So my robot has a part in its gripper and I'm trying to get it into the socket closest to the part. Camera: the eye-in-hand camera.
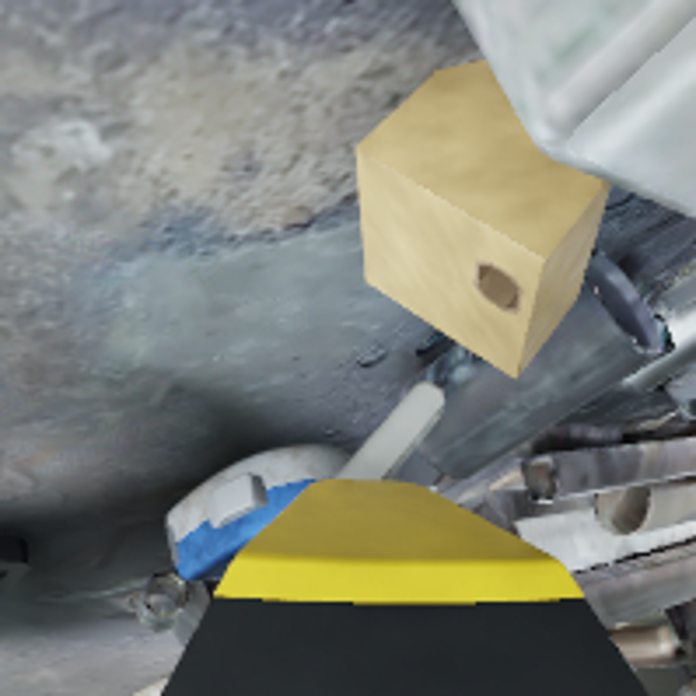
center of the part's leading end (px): x=433, y=394
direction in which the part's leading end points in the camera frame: [0.53, -0.46, 0.71]
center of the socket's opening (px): x=497, y=287
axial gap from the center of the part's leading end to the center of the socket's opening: 25.0 mm
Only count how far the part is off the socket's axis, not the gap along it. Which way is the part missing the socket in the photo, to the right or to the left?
It's missing it to the right.
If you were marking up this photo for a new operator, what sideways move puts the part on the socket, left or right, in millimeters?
Left, 3.2 mm
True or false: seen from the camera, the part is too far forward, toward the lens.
True
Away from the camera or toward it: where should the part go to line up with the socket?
Away from it
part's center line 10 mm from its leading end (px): x=399, y=435
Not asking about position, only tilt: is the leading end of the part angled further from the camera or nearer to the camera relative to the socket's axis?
further
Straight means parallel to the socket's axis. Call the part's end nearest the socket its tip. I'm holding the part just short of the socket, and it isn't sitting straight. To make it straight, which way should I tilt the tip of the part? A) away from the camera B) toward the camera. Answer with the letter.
B
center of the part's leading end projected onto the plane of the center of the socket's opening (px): x=521, y=287
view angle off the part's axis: 53°
